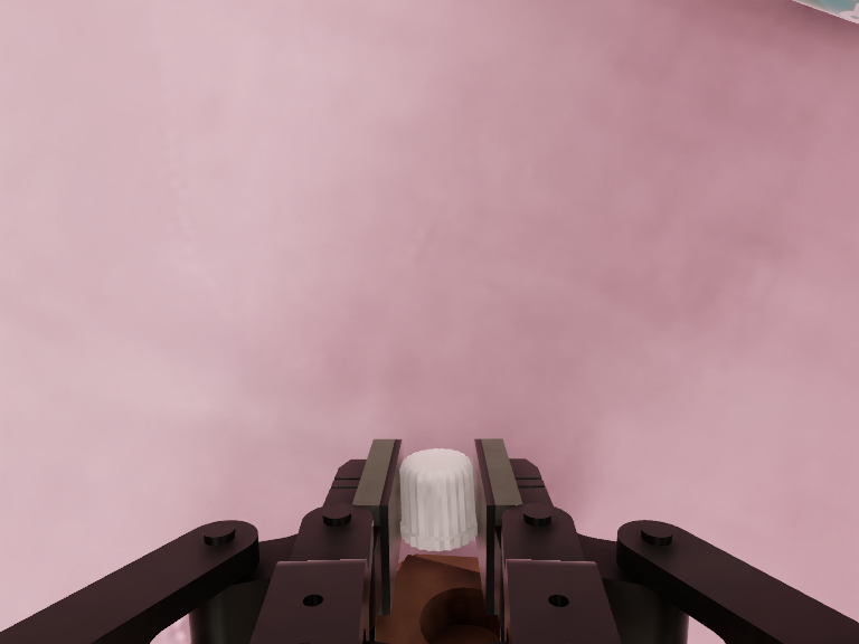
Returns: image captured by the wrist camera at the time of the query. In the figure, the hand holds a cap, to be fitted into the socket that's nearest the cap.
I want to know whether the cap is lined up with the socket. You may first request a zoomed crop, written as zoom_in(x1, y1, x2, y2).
zoom_in(290, 364, 570, 644)
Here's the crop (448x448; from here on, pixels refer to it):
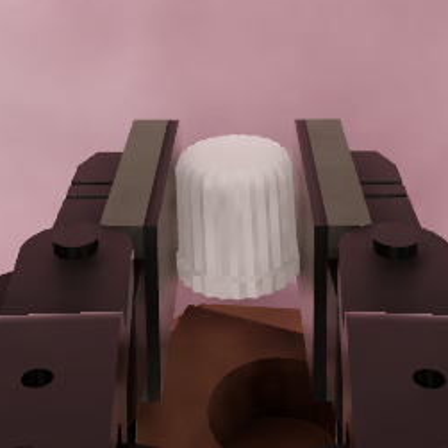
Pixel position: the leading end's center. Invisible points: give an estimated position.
(238, 267)
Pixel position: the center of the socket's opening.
(278, 409)
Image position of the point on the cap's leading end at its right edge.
(301, 264)
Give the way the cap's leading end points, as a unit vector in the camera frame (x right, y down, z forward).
[0.05, 0.98, 0.18]
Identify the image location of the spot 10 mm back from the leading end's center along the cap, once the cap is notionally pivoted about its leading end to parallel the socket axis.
(236, 206)
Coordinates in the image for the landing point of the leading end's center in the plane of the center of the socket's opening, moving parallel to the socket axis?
(241, 319)
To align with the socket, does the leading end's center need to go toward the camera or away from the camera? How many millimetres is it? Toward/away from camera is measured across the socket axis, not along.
Toward, 16.8 mm
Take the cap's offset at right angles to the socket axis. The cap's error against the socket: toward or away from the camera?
Away
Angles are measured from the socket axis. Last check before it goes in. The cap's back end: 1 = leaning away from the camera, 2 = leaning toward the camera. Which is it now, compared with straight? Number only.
1
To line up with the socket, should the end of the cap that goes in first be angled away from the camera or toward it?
away
